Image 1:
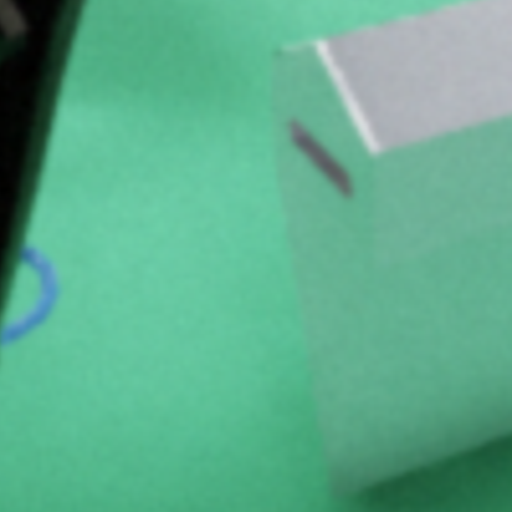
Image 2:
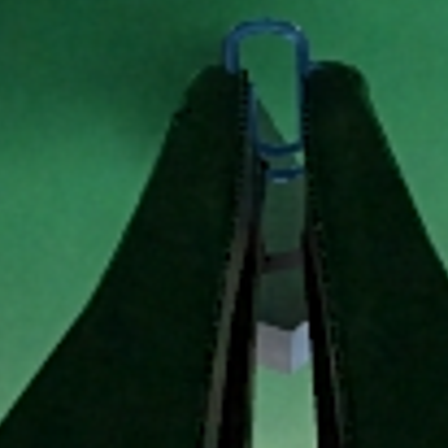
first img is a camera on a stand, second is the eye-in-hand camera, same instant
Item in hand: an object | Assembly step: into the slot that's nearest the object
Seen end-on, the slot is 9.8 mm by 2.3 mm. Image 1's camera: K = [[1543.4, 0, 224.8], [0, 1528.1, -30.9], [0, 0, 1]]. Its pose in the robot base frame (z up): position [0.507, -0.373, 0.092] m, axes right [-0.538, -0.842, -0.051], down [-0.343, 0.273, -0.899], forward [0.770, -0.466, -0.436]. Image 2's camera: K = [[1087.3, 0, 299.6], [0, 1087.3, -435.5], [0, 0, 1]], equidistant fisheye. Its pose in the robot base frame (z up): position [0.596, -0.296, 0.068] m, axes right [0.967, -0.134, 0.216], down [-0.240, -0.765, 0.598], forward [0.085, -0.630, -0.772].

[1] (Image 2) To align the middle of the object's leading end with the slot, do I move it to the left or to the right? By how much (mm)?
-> left, 1 mm
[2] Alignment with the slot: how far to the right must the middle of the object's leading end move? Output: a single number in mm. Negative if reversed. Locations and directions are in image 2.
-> -1
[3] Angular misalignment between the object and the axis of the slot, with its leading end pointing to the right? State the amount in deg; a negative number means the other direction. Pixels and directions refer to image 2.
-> +1
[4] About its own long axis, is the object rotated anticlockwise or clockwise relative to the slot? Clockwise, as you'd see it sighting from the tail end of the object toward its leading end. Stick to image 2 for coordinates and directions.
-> clockwise
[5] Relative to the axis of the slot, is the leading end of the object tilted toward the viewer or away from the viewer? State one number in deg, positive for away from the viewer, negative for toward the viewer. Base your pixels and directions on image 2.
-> -8
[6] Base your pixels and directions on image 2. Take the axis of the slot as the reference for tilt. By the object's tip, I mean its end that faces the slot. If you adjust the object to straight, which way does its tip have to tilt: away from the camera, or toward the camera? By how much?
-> Away from the camera, 8 degrees
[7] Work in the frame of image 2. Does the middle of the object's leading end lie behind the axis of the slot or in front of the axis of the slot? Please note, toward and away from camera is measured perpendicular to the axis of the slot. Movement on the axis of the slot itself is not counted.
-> behind
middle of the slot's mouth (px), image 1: x=319, y=156
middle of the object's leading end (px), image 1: x=56, y=267
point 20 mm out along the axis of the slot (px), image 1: x=48, y=234
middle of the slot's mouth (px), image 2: x=275, y=262
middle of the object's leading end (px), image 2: x=280, y=177
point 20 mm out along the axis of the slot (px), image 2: x=274, y=211
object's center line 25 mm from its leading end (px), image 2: x=273, y=43
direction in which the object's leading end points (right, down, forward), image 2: [0.01, 0.87, 0.49]
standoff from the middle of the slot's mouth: 19 mm
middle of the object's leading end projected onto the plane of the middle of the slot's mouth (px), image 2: x=280, y=231
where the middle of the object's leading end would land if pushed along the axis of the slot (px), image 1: x=311, y=192
